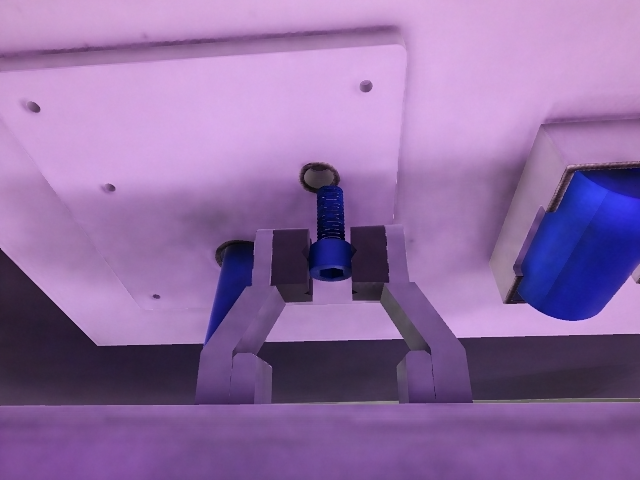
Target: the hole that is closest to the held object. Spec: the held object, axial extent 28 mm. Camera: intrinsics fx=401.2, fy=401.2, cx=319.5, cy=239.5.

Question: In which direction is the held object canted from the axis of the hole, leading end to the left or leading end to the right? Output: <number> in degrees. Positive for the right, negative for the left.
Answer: 0
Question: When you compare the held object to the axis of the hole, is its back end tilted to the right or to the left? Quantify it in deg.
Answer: 0°
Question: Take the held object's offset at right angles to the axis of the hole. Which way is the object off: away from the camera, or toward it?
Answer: away
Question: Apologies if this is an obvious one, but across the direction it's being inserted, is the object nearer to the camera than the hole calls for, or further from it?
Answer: further
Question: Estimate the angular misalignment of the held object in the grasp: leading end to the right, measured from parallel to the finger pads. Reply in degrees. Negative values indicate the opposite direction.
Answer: 0
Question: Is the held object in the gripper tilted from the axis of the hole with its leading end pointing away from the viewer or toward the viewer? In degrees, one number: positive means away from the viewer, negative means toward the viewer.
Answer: -13
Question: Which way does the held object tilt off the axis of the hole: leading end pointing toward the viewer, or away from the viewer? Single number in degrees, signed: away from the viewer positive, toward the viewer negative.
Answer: -13
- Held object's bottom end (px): [329, 191]
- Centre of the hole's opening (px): [318, 178]
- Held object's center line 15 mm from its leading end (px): [330, 233]
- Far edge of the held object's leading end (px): [329, 199]
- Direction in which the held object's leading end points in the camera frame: [0.01, -0.87, 0.49]
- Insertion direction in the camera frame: [0.01, -0.74, 0.68]
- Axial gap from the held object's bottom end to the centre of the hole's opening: 3.6 mm
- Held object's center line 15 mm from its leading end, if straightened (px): [330, 226]
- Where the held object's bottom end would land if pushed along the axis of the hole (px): [329, 184]
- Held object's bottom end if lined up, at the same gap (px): [318, 185]
